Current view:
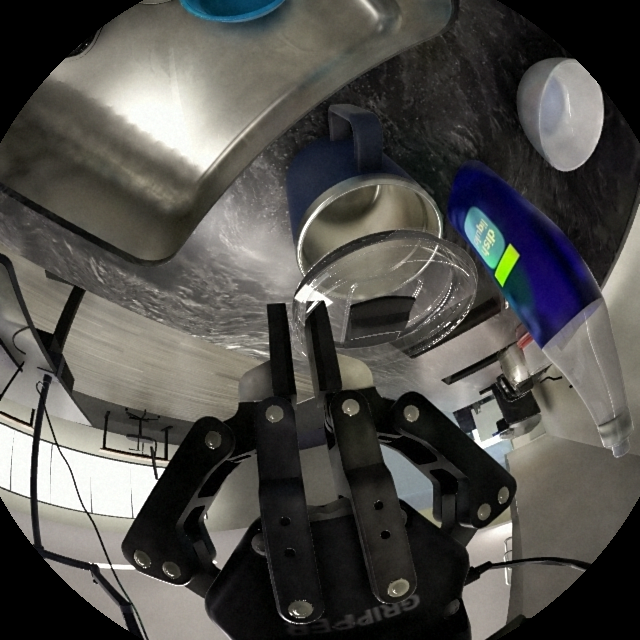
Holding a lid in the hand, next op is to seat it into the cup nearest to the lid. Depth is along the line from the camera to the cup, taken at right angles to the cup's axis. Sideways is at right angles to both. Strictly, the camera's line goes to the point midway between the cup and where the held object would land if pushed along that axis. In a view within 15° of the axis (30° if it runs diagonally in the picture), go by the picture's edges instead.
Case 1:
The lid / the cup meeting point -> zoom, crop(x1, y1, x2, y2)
crop(180, 80, 510, 410)
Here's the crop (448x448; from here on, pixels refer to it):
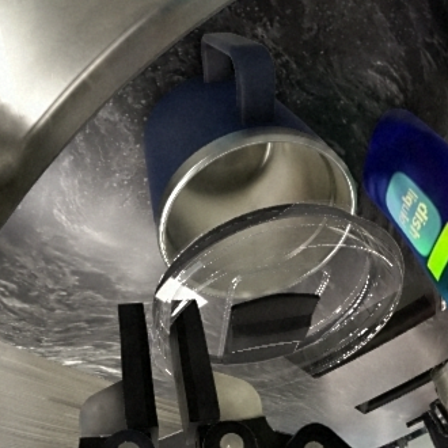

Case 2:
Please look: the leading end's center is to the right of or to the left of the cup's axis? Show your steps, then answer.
Leading end at [268, 292], cup at [264, 232]
Gap along the axis ≈ 33.7 mm
Pushed straight in, it lands at [243, 231]
Its miss has a component of 18.1 px left
Scale that way ≈ 2.38 px/mm
Offset = 18.1 / 2.38 = 7.6 mm
Answer: left

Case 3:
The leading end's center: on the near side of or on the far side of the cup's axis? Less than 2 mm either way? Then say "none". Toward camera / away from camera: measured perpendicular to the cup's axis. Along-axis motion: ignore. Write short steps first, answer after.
Leading end at [268, 292], cup at [264, 232]
Gap along the axis ≈ 33.7 mm
Pushed straight in, it lands at [243, 231]
Its miss has a component of 9.1 px to the near side
Scale that way ≈ 1.73 px/mm
Offset = 9.1 / 1.73 = 5.3 mm
Answer: near side
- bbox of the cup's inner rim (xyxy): [165, 142, 351, 295]
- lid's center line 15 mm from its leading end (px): [282, 327]
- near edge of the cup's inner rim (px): [228, 153]
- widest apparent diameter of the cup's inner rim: 194 px
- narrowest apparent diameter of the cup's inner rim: 144 px
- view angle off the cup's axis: 44 degrees
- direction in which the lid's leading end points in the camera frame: [-0.17, -0.82, 0.55]
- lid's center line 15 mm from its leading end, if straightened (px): [282, 327]
